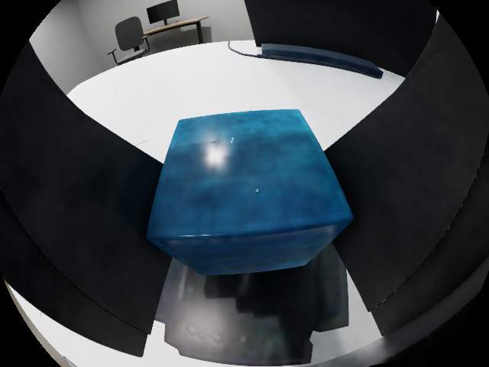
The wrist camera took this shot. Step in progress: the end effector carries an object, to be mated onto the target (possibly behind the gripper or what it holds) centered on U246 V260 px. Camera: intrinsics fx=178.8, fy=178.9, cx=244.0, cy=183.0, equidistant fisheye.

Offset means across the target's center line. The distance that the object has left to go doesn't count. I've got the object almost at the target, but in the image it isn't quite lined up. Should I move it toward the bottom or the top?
bottom
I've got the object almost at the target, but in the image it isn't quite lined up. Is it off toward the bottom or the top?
top
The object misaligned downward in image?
No
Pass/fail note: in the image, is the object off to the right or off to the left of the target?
Off to the right
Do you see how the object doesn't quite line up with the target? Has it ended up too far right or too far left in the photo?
It's ended up too far right.
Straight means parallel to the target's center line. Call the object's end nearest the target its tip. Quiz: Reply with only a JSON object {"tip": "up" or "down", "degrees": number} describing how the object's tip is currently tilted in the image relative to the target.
{"tip": "down", "degrees": 5}
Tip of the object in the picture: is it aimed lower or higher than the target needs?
lower
